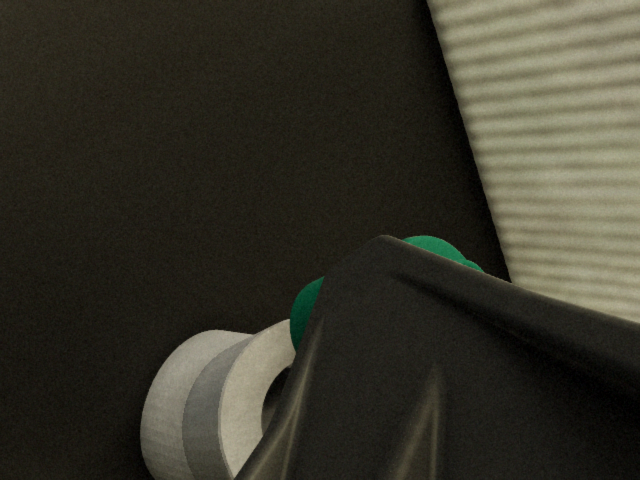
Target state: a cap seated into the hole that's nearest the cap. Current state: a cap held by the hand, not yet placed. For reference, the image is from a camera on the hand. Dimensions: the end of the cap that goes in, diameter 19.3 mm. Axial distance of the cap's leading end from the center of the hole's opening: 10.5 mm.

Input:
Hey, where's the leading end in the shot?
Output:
(331, 330)
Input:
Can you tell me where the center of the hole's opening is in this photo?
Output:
(321, 419)
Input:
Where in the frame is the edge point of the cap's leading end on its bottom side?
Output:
(344, 383)
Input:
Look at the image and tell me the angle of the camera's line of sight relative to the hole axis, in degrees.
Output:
23.4
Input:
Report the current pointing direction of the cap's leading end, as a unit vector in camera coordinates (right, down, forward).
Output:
[-0.59, 0.28, 0.76]
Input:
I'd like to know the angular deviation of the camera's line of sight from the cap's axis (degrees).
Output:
38.7
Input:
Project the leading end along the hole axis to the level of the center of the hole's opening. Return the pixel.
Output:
(307, 340)
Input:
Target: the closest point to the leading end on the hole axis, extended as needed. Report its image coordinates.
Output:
(348, 416)
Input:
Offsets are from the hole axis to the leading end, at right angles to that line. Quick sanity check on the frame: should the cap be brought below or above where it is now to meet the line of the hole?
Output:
Below
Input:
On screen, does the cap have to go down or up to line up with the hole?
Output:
Down
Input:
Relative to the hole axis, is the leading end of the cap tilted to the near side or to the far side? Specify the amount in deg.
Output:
13.0 degrees to the near side
